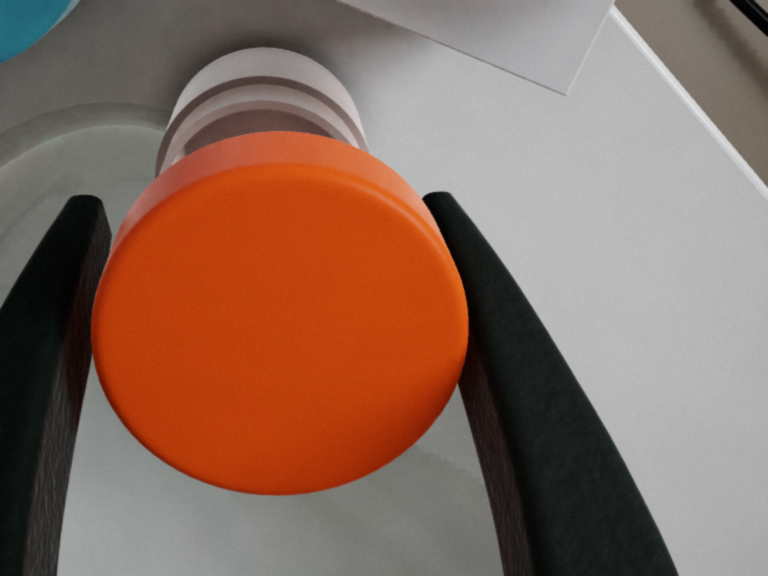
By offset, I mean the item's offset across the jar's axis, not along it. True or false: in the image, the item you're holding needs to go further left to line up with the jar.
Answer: True
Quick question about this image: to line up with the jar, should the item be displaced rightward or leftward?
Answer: It should be displaced leftward.
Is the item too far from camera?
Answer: No
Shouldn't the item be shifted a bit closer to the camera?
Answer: No
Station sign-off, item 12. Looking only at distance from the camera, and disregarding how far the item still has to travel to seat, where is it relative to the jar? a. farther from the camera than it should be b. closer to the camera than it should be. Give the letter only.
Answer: b
